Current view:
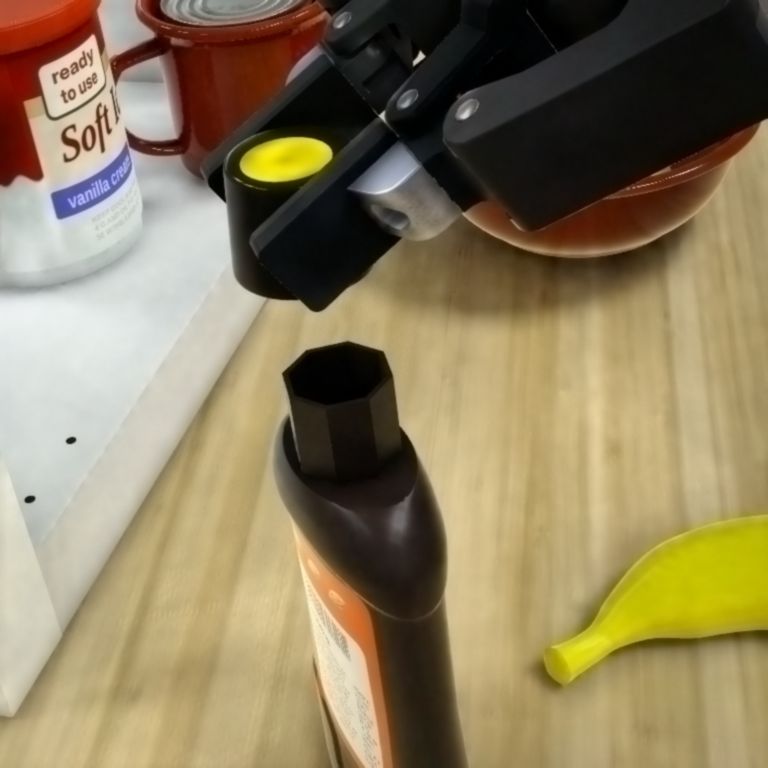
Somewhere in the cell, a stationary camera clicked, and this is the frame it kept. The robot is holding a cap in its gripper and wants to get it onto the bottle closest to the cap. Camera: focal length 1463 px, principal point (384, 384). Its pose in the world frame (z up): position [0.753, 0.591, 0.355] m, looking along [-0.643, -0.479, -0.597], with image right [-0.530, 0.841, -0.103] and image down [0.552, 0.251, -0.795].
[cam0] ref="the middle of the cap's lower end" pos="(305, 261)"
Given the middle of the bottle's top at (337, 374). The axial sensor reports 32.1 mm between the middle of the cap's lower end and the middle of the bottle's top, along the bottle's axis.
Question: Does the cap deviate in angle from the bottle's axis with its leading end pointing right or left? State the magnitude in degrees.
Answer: left, 0.4°
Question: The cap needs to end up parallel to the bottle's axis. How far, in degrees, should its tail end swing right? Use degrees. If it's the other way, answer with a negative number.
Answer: -0.4
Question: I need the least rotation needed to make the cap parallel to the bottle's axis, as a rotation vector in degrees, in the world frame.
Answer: [0, 1, 0]
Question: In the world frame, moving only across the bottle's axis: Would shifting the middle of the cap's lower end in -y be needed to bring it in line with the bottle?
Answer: no
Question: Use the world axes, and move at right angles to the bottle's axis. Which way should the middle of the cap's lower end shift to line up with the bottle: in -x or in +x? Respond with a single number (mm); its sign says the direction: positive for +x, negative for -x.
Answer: -2
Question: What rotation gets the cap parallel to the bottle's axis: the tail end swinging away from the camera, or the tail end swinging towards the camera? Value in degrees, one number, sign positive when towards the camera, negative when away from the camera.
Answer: 0.6
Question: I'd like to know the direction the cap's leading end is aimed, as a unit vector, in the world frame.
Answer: [0.01, 0.00, -1.00]
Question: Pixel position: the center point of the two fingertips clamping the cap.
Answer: (252, 240)
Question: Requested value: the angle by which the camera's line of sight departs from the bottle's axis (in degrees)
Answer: 53.9°
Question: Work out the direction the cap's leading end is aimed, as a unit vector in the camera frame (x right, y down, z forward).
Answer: [0.10, 0.80, 0.59]
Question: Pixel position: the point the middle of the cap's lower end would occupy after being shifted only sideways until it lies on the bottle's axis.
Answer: (319, 257)
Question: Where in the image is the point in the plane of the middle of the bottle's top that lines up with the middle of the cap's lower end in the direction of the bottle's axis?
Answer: (324, 378)
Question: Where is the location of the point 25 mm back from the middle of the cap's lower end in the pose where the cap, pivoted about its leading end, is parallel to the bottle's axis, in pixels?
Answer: (289, 160)
